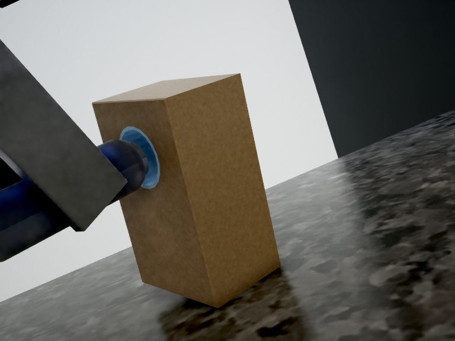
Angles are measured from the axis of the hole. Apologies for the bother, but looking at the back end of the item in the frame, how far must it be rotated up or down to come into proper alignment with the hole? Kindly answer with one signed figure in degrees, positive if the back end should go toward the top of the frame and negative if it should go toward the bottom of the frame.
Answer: +4°

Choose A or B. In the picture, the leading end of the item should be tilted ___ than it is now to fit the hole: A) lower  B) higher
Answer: A

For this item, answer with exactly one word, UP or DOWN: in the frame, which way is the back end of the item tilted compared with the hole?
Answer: DOWN
